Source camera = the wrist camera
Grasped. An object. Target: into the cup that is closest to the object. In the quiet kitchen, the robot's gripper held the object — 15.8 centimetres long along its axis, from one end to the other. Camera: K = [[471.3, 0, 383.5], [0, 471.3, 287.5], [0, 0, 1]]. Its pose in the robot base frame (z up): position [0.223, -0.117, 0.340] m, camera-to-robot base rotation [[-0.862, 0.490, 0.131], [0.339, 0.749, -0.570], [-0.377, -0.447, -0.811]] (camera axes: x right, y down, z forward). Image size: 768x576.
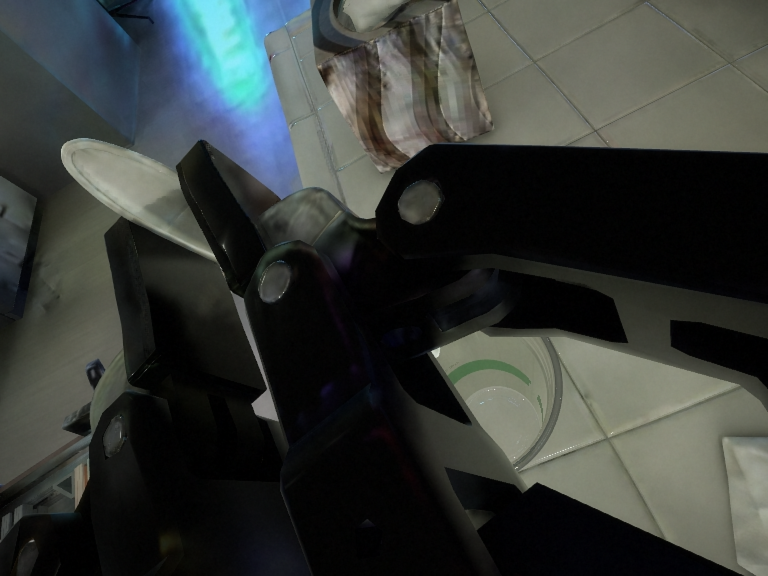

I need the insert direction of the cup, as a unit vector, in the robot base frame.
[0.00, 0.00, -1.00]
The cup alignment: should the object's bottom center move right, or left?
right
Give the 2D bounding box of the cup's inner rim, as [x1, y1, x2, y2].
[370, 296, 554, 481]
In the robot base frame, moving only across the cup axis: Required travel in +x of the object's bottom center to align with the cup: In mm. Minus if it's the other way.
-1.0
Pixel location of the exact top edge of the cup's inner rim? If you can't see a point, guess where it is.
x=450, y=297
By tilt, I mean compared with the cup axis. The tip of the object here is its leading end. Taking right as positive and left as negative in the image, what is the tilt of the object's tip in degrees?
4°
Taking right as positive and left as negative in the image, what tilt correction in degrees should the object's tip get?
-4°
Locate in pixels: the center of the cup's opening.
x=456, y=380
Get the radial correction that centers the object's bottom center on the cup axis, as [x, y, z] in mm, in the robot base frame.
[-1.0, 2.2, 0.0]
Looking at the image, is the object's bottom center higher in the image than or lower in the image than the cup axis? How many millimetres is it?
higher, 1.7 mm
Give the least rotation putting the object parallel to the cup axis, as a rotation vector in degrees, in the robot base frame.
[5, -6, 0]
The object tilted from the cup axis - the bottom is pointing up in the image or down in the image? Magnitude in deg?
up, 7°
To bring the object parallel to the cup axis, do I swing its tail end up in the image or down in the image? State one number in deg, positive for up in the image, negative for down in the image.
7
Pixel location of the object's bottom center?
x=435, y=357
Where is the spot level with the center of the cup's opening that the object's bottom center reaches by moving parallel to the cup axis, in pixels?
x=452, y=377
